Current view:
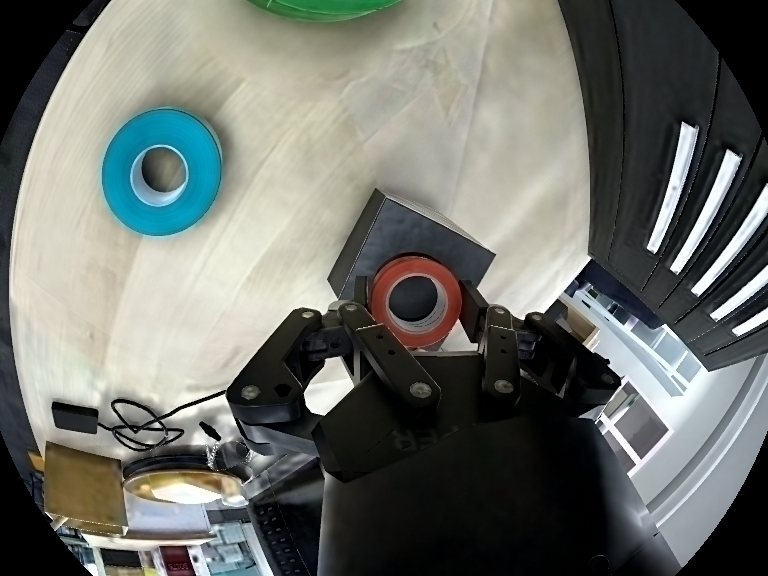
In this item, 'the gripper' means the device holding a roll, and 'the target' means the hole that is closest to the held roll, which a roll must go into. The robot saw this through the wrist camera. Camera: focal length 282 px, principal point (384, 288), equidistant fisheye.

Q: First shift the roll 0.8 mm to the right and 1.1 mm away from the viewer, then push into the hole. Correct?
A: No. Swing the roll's back end 6 degrees to the left and 9 degrees away from the viewer, pivoting on its leading end. Then make that move, and push it straight in.
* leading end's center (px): (412, 296)
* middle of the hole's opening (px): (412, 290)
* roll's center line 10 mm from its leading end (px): (414, 300)
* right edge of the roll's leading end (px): (451, 286)
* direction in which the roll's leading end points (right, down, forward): [-0.05, -0.17, 0.98]
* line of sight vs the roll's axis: 14 degrees
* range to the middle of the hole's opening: 19.1 cm
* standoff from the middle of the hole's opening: 13.9 mm
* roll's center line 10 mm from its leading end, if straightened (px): (413, 303)
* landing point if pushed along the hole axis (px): (410, 289)
